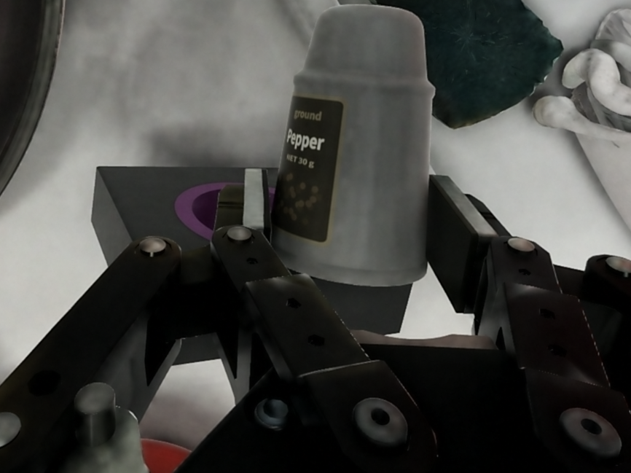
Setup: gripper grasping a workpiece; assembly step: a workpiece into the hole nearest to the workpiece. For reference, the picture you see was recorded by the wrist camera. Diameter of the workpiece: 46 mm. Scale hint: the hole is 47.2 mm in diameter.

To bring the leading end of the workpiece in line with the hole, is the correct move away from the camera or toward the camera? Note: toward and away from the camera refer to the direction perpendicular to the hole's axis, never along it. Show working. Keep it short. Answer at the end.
Leading end at (343, 256), hole at (259, 215)
Gap along the axis ≈ 5.7 mm
Pushed straight in, it lands at (339, 274)
Its miss has a component of 39.1 px toward the camera
Scale that way ≈ 1.34 px/mm
Offset = 39.1 / 1.34 = 29.2 mm
=> Away

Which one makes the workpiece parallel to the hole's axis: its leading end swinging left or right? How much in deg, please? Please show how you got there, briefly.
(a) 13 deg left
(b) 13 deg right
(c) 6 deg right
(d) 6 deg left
Leading end at (343, 256)
50 mm back along its center line: (362, 83)
If it were straight, that would be at (381, 88)
The difference has a component of 17.8 px left
At about 3.74 px/mm, that's 17.8 / 3.74 = 4.8 mm
Its tail end leans asin(4.8 / 50) = 6° that way, so its leading end points right
=> d

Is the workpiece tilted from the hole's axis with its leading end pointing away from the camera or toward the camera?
Toward

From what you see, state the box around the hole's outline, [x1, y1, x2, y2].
[192, 188, 326, 247]

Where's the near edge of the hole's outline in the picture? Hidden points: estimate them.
(247, 243)

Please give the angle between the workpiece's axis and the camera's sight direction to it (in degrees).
73

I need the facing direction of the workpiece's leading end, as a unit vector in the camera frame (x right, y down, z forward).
[-0.09, 0.99, 0.08]

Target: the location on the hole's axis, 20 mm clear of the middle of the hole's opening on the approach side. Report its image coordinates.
(269, 161)

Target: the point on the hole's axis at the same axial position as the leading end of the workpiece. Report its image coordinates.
(261, 200)

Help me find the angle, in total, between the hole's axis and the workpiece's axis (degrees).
11
